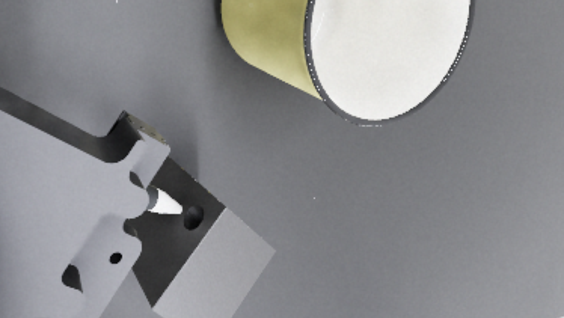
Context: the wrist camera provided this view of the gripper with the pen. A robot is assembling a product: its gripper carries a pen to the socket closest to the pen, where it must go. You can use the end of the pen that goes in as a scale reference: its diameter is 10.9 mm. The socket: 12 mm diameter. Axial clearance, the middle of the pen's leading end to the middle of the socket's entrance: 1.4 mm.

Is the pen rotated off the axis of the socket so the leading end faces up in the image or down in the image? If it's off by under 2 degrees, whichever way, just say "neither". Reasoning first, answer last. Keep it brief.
Leading end at (179, 209)
10 mm back along its center line: (164, 203)
If it were straight, that would be at (166, 199)
The difference has a component of 4.9 px down in the image
At about 2.22 px/mm, that's 4.9 / 2.22 = 2.2 mm
Its back end leans asin(2.2 / 10) = 13° that way, so its leading end points up in the image
So: Up
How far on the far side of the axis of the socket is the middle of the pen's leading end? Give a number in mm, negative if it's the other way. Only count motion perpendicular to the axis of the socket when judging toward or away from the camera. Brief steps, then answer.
Leading end at (179, 209), socket at (193, 217)
Gap along the axis ≈ 1.4 mm
Pushed straight in, it lands at (181, 211)
Its miss has a component of 13.5 px away from the camera
Scale that way ≈ 1.44 px/mm
Offset = 13.5 / 1.44 = 9.4 mm
So: +9.4
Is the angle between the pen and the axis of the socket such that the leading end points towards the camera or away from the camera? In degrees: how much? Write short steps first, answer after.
If it were straight, the pen would be seen about 51° from end-on
It's seen about 49° from end-on
Its back end leans 51 - 49 = 2° towards the camera, so its leading end points away from the camera
So: 2 degrees away
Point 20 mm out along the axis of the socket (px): (166, 194)
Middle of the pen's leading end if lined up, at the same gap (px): (191, 215)
